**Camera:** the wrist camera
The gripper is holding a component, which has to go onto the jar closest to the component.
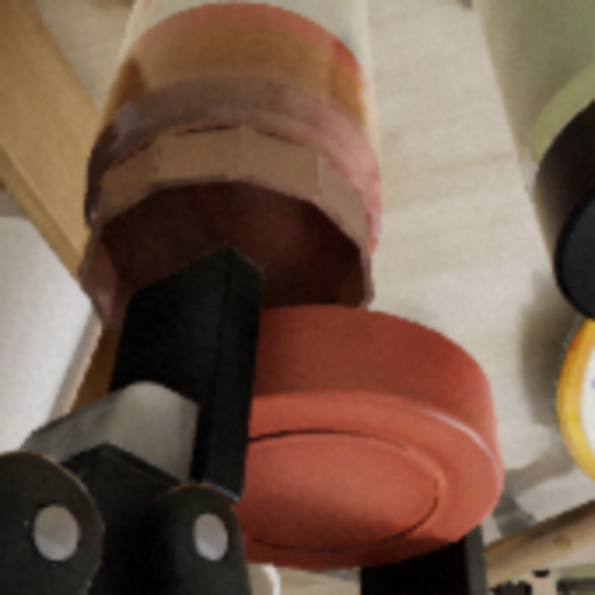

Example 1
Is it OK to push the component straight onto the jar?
No. Move the component 15.8 mm to the left and 10.6 mm nearer to the camera. Then push it straight on.
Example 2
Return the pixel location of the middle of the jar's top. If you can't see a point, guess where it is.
(228, 285)
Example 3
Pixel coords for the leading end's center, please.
(321, 413)
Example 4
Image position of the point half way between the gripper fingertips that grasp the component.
(319, 353)
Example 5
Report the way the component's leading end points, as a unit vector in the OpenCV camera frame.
[0.00, -0.74, 0.68]
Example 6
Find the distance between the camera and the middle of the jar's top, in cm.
14.2 cm
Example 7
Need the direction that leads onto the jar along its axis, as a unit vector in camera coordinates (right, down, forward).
[-0.03, -0.72, 0.69]
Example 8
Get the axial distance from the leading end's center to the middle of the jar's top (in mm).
18.1 mm
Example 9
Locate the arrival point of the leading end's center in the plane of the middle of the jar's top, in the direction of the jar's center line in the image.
(319, 328)
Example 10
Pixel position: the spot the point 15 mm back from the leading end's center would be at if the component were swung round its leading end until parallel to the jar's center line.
(323, 497)
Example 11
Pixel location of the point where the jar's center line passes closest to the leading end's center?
(221, 372)
